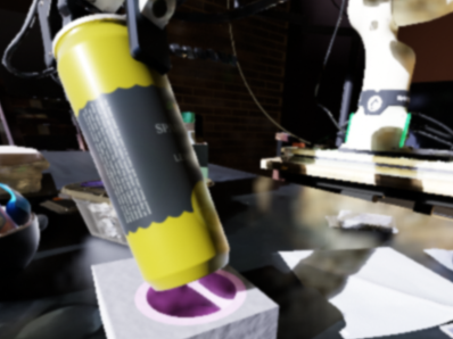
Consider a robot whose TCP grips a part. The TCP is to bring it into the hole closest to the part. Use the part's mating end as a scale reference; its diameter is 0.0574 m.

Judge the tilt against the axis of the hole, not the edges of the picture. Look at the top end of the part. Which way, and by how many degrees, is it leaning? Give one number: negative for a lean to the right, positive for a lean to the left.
+18°
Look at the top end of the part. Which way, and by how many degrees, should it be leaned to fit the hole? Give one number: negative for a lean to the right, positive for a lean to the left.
-18°
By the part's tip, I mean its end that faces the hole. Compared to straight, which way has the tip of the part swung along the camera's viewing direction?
Toward the camera
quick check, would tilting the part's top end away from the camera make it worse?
yes
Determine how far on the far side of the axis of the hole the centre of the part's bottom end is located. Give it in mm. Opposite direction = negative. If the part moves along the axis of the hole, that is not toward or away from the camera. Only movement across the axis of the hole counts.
-1
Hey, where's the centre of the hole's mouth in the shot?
(192, 290)
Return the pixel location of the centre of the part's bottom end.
(192, 275)
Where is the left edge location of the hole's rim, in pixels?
(146, 294)
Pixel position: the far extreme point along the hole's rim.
(191, 270)
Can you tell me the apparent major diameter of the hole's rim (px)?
90
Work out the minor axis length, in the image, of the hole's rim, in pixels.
46
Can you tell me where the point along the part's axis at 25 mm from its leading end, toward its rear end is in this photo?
(178, 239)
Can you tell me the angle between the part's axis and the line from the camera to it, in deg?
81
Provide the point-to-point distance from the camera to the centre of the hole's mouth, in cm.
20.2 cm
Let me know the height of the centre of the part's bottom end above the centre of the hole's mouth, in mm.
12
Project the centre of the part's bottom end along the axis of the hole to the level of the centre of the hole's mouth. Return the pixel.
(193, 291)
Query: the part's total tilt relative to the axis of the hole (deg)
26
